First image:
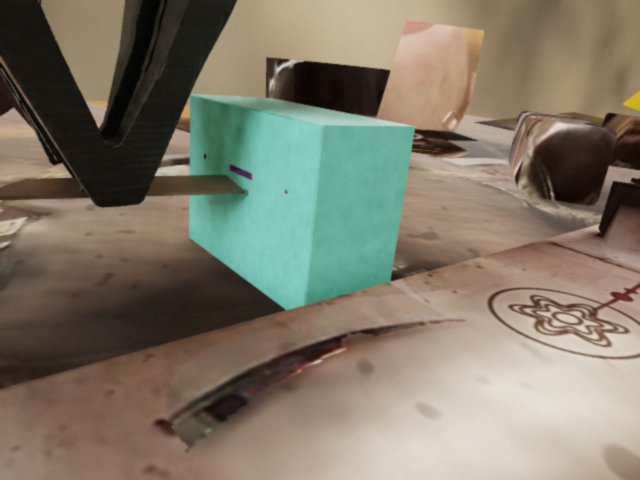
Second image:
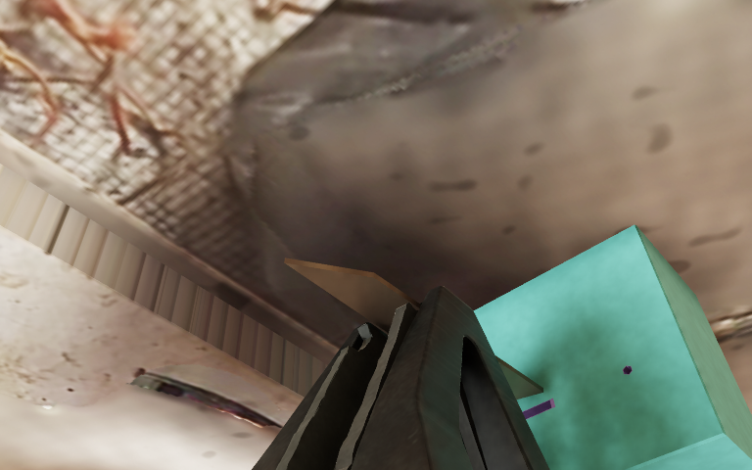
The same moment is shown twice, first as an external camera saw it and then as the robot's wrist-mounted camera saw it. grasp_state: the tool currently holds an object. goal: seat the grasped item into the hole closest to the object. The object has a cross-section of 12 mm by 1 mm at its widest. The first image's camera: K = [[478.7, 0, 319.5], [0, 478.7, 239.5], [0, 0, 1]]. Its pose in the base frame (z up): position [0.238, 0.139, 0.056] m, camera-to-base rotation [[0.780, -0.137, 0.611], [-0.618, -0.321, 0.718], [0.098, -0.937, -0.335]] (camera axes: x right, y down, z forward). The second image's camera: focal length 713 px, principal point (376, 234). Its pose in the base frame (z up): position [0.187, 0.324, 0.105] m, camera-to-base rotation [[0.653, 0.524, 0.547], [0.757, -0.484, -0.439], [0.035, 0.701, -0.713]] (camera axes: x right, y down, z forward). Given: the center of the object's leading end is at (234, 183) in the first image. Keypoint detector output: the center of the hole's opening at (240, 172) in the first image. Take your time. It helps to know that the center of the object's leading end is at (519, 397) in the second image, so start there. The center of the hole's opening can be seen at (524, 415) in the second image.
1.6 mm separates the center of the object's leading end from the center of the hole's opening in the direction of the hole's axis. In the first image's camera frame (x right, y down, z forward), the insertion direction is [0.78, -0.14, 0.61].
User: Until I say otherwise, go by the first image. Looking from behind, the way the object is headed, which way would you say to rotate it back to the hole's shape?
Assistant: Counterclockwise.
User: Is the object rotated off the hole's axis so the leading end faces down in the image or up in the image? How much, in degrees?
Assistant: 2° down
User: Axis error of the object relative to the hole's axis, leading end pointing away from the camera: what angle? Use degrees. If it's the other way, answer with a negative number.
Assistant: 1
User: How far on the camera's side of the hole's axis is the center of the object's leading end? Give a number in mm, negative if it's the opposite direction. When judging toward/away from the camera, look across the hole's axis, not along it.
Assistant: -1.4
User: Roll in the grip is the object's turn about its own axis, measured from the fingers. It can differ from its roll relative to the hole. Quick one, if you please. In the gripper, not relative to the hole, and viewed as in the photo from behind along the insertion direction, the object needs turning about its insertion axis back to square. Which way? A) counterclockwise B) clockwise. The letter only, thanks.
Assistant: A
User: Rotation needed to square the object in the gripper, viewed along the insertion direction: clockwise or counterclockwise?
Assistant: Counterclockwise
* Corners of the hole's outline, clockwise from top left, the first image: (230, 164), (251, 173), (251, 180), (230, 170)
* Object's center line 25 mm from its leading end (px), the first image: (152, 186)
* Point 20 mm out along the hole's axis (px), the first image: (176, 175)
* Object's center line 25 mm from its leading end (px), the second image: (448, 350)
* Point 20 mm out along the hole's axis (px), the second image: (469, 376)
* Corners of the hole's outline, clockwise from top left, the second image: (498, 422), (549, 400), (551, 407), (499, 430)
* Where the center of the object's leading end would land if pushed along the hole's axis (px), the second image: (523, 399)
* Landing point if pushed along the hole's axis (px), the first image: (239, 183)
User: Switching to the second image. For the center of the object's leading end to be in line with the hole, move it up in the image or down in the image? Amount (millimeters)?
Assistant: 2.5 mm down
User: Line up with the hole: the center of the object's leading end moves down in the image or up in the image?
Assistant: Down
